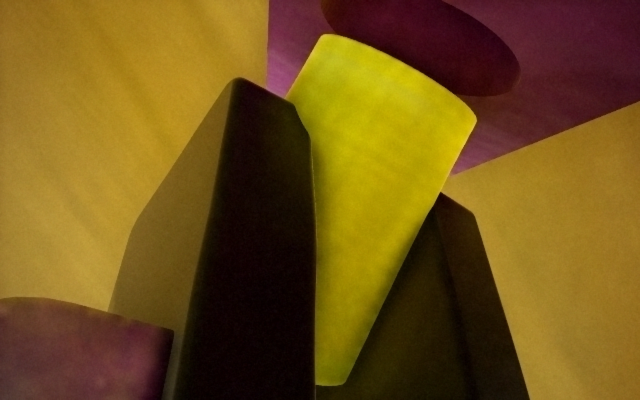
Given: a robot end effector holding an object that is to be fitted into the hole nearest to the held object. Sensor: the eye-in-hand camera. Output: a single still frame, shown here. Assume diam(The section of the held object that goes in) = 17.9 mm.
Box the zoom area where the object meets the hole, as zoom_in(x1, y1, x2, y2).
zoom_in(250, 0, 610, 360)
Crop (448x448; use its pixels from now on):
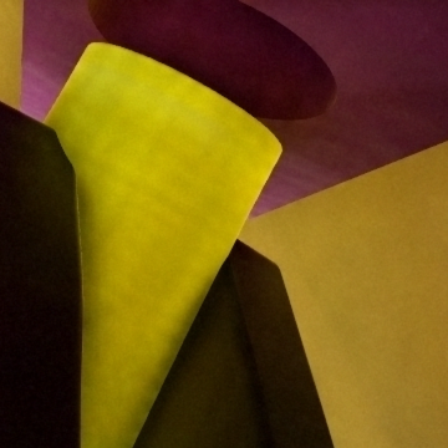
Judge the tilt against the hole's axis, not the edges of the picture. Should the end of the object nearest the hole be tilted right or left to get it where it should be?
left
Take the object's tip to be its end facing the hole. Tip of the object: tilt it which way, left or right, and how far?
5° to the left
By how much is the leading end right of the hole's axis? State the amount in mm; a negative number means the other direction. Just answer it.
0
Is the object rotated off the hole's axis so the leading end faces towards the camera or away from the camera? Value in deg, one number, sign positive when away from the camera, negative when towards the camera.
-9
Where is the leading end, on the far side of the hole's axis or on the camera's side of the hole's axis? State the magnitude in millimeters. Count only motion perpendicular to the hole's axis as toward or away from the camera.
0 mm
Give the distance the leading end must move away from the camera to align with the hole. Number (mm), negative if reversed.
0
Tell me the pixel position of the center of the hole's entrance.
x=208, y=55
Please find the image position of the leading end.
x=184, y=98
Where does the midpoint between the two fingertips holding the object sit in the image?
x=61, y=266
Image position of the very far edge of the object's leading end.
x=178, y=115
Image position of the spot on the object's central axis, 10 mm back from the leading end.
x=117, y=219
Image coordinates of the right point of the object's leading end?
x=281, y=151
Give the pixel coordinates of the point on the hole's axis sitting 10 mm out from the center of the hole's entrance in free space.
x=152, y=178
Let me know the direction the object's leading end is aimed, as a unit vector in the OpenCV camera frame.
[0.48, -0.87, -0.05]
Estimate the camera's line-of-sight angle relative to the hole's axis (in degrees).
68 degrees
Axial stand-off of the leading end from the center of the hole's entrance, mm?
4 mm
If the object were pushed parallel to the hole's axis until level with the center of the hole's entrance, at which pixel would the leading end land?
x=204, y=54
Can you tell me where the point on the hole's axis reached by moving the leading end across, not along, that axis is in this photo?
x=188, y=99
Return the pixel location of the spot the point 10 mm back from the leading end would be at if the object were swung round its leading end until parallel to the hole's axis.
x=128, y=223
